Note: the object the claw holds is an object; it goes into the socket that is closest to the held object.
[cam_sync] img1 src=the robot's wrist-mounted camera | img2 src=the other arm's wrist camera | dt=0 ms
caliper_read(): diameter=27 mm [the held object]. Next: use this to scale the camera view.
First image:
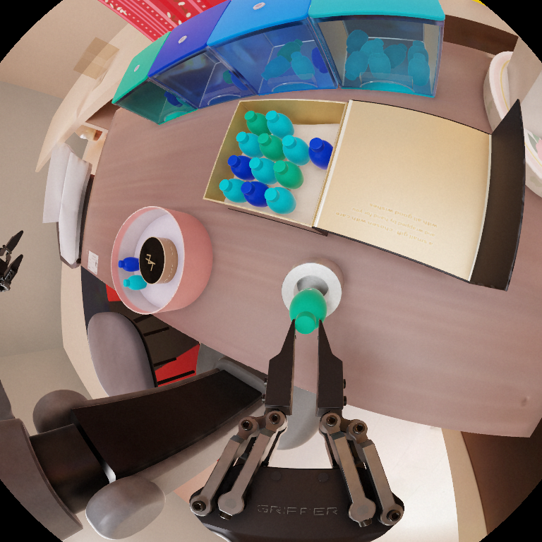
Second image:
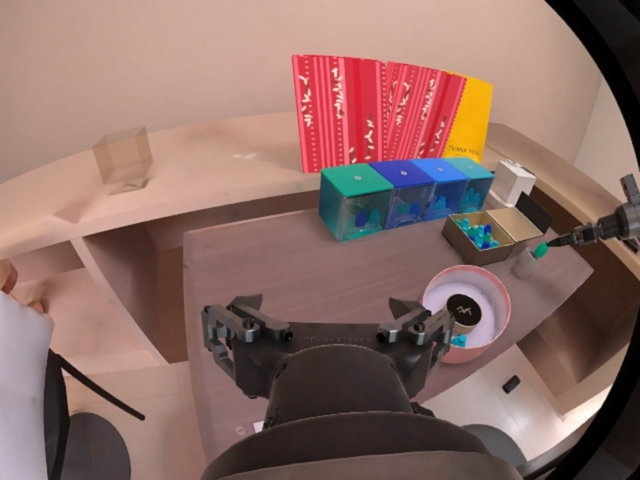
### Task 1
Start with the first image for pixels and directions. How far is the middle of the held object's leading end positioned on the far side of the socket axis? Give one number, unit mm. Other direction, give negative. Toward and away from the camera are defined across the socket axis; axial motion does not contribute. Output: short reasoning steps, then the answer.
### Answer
The first image: leading end at (310, 301), socket at (311, 293)
The second image: leading end at (536, 254), socket at (533, 254)
Let g be the gap along the axis, d the offset away from the first image's camera, and s the offset to the right in the first image
s ≈ 0.3 mm
In the first image it looks 6.6 mm out along the axis: 0.3 g + 0.95 d = 6.6
In the second image it looks 6.1 mm out along the axis: 0.97 g - 0.05 d + 0.25 s = 6.1
Solving: g = 6.5 mm, d = 4.9 mm
=> 4.9
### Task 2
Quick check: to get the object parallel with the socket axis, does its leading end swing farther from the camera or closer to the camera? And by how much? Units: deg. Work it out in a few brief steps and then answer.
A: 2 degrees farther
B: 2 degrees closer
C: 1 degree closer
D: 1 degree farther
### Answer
If it were straight, the object would be seen about 20° from end-on
It's seen about 22° from end-on
Its back end leans 22 - 20 = 2° farther from the camera, so its leading end points closer to the camera
=> A
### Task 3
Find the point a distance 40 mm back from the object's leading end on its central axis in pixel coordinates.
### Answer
(305, 324)
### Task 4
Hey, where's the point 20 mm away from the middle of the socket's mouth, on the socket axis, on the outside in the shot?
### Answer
(309, 301)
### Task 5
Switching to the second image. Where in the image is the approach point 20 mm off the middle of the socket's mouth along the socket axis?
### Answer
(539, 248)
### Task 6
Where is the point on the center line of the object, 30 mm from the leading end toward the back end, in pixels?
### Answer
(545, 246)
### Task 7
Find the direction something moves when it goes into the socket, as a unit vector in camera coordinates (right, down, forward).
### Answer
[-0.34, 0.68, 0.65]
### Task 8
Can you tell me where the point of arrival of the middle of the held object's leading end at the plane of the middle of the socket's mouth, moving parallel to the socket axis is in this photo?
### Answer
(534, 256)
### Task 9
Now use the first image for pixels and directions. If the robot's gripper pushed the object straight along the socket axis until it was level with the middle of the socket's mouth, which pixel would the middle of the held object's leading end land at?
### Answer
(310, 298)
